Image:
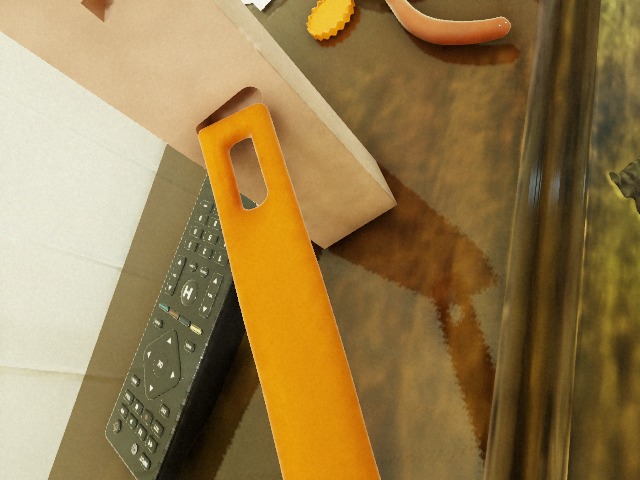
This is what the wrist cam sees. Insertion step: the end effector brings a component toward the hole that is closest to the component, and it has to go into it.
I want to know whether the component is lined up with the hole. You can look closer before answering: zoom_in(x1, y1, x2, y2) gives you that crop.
zoom_in(90, 10, 440, 360)
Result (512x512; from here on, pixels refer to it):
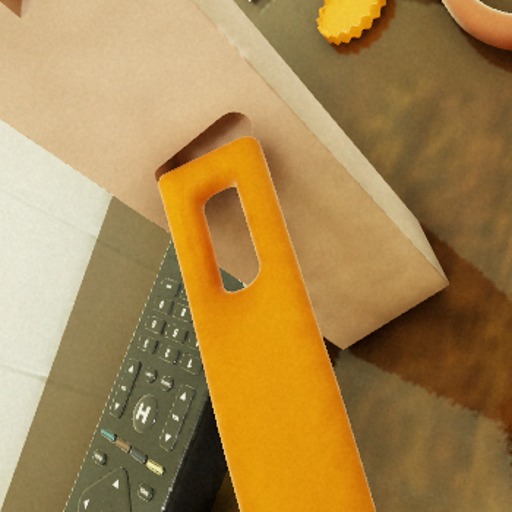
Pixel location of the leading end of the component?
[207, 159]
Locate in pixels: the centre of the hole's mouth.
[204, 153]
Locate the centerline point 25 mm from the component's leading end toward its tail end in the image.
[236, 262]
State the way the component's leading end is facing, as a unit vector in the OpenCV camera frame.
[-0.30, -0.87, 0.38]
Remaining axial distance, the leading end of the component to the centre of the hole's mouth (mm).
2.6 mm
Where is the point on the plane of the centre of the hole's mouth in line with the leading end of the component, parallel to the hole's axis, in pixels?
[205, 151]
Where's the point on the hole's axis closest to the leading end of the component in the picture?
[206, 161]
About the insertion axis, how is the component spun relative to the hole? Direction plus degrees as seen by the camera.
CW 12°
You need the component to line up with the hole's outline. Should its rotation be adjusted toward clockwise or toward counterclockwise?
It should be adjusted toward counterclockwise.
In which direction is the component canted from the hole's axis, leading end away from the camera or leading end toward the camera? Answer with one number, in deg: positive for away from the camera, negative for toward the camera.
-11
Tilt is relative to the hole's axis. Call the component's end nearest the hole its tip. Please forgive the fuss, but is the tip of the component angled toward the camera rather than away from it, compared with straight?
Yes
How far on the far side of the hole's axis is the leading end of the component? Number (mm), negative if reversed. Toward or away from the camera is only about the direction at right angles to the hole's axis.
-0.6
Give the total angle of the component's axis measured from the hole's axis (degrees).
12
